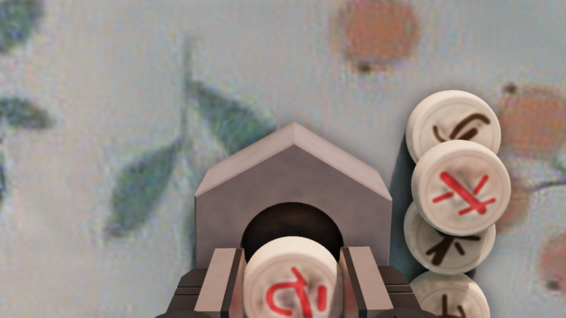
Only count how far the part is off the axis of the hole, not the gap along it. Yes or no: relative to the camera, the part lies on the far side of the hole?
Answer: Yes
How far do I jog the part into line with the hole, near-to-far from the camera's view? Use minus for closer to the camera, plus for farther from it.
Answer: -7 mm
